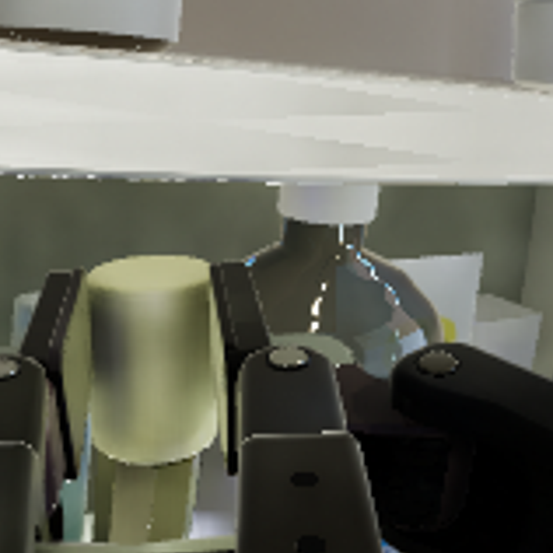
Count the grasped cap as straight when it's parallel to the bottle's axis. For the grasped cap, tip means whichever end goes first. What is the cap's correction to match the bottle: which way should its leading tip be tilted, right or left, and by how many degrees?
Left, 7 degrees

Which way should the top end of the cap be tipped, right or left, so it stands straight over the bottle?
It should be tipped right.
